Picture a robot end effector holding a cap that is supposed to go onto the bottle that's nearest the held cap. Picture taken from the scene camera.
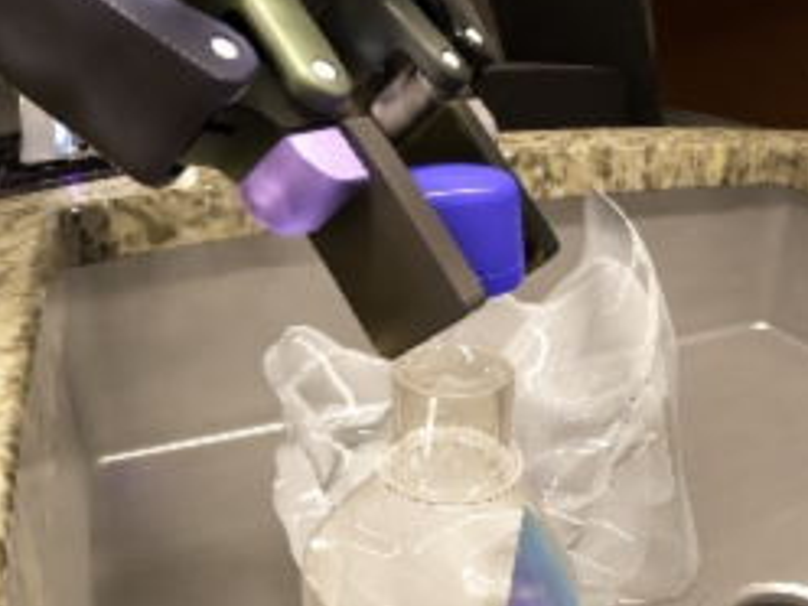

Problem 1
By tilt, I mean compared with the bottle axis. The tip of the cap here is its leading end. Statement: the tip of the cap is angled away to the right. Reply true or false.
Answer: true
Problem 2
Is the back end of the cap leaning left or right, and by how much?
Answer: Left, 2°
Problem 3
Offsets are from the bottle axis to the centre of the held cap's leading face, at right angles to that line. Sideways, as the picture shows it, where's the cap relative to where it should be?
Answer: Too far left
